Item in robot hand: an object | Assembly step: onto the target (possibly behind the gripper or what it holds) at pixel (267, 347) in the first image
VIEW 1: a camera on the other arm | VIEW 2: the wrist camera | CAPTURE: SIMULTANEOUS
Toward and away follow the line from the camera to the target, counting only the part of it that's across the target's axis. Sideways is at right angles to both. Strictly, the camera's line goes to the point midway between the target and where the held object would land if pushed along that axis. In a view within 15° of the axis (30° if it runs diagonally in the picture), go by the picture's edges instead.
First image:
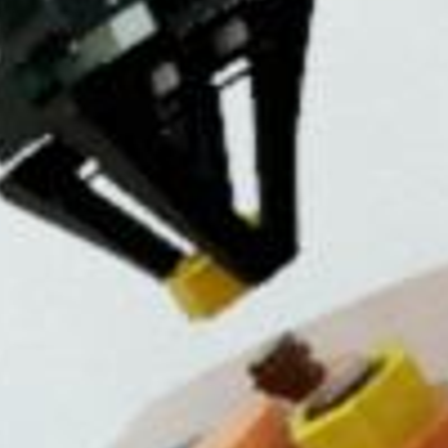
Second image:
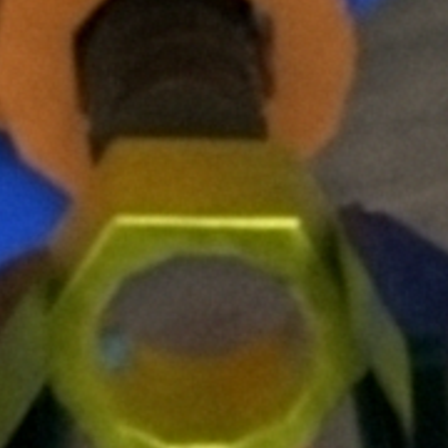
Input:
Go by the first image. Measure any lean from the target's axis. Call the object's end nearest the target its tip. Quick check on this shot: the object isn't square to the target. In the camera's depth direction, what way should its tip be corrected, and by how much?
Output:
Toward the camera, 4°
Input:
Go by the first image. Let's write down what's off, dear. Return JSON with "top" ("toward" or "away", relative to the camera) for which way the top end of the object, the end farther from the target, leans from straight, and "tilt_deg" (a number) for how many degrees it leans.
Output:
{"top": "toward", "tilt_deg": 4}
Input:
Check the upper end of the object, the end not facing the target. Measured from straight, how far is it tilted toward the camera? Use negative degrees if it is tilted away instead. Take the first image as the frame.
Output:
4°
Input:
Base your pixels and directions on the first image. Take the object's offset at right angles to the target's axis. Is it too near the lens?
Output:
No
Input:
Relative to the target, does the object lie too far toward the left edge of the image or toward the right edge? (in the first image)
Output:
It lies too far toward the right edge.
